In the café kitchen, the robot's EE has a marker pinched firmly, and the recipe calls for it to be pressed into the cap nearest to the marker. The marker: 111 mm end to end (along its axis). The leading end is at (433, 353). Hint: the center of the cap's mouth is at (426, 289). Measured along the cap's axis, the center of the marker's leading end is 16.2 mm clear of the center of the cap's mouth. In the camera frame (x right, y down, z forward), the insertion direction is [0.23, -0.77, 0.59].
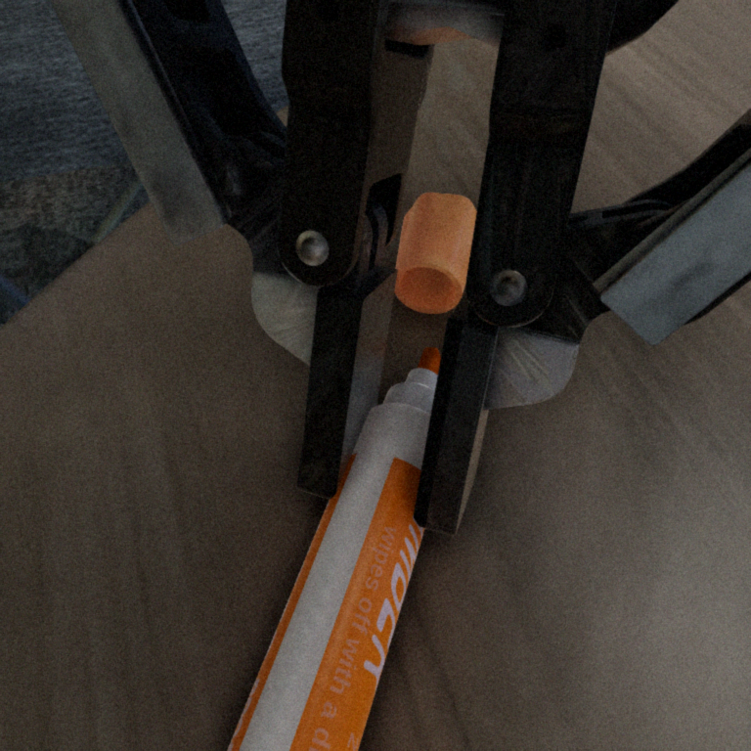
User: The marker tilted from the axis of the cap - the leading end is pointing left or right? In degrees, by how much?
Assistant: right, 5°
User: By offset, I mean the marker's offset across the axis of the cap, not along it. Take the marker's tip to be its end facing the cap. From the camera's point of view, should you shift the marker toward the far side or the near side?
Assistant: The near side
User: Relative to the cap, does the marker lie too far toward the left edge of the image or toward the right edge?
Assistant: It lies too far toward the right edge.
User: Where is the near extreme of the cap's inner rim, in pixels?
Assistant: (431, 268)
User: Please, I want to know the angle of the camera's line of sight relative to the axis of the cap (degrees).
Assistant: 46°
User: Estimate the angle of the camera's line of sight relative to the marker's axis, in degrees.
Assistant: 51°
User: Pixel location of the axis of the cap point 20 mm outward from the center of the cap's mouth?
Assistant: (408, 358)
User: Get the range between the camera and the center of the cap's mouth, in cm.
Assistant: 15.0 cm
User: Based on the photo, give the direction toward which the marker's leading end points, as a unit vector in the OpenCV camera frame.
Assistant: [0.31, -0.76, 0.58]
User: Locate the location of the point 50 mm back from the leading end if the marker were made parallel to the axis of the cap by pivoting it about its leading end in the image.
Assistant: (378, 582)
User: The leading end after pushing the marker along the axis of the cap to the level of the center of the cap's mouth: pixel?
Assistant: (446, 298)
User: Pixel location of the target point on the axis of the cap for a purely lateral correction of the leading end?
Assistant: (412, 344)
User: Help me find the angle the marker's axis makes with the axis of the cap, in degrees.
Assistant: 5°
